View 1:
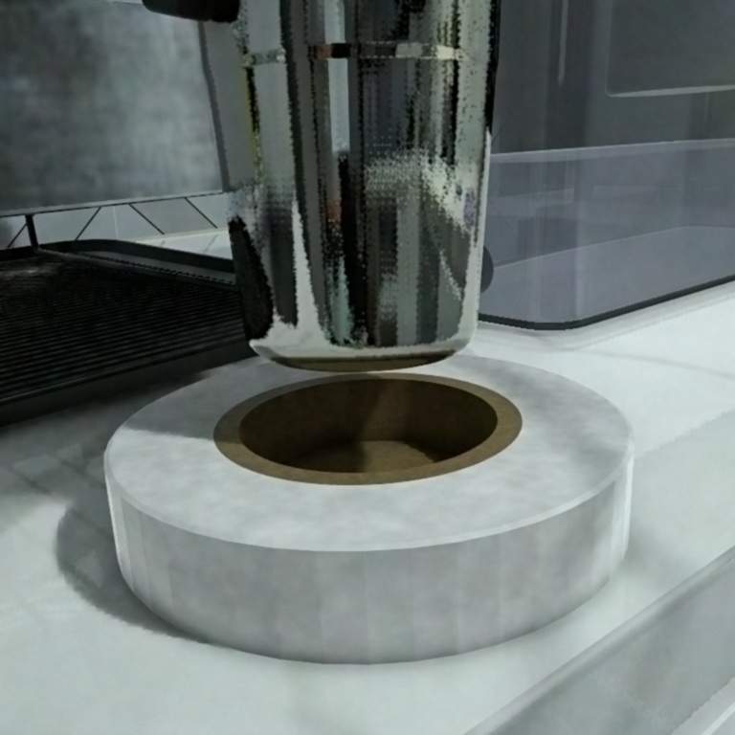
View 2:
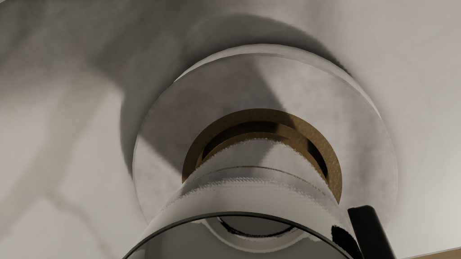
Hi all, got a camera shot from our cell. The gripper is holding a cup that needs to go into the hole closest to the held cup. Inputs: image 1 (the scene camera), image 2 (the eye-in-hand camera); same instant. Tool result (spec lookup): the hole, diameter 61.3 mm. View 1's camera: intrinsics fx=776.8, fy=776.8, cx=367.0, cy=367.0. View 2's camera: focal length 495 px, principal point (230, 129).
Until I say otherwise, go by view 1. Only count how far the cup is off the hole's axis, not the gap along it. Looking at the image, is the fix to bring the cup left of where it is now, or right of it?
The fix is to bring it right.
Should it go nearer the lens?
Yes
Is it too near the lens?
No
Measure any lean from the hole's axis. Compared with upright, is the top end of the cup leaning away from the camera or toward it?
away
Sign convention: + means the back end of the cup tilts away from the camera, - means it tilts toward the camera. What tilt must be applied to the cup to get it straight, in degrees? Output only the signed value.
-5
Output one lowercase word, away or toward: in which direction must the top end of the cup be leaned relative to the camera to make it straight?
toward
